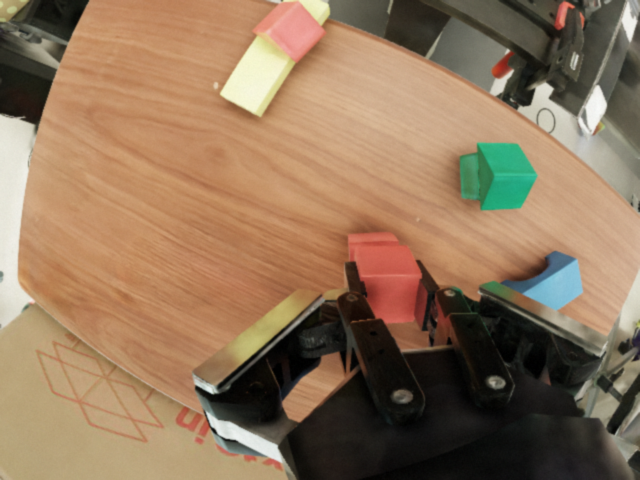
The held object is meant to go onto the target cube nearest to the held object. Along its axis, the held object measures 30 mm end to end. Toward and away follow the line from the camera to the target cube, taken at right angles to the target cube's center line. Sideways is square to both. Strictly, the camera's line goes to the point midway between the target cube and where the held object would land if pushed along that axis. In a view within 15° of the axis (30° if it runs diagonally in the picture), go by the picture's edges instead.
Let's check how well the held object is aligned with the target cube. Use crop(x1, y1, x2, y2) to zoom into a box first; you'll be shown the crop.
crop(320, 210, 440, 330)
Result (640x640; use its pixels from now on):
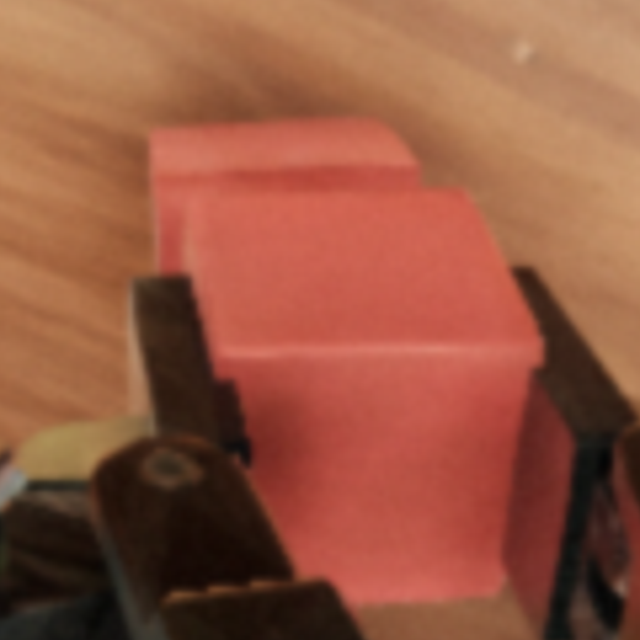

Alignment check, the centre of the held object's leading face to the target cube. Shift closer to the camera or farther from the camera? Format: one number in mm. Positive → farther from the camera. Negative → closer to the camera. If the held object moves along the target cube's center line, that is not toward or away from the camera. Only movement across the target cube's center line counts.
0

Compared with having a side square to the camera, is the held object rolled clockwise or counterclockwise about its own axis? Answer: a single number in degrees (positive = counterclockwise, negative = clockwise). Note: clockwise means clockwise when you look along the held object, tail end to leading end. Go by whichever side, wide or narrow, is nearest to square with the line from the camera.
-19

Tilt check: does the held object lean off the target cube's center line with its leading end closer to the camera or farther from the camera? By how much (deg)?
closer, 15°

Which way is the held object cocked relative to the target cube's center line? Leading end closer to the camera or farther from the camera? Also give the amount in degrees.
closer, 15°

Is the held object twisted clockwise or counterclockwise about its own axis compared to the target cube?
clockwise

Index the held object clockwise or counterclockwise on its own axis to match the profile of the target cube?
counterclockwise

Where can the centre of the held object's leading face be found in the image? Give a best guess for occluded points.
[318, 310]

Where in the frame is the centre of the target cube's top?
[294, 301]

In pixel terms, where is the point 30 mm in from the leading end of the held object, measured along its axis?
[370, 480]

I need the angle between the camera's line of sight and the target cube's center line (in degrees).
16°

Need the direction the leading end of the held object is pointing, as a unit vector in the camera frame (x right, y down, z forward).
[0.00, -0.43, 0.90]

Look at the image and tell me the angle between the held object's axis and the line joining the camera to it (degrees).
32°

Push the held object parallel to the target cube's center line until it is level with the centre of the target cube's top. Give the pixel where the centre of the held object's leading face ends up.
[311, 293]

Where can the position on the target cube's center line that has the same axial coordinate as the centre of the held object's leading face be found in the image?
[300, 318]

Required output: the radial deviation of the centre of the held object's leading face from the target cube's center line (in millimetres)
2 mm
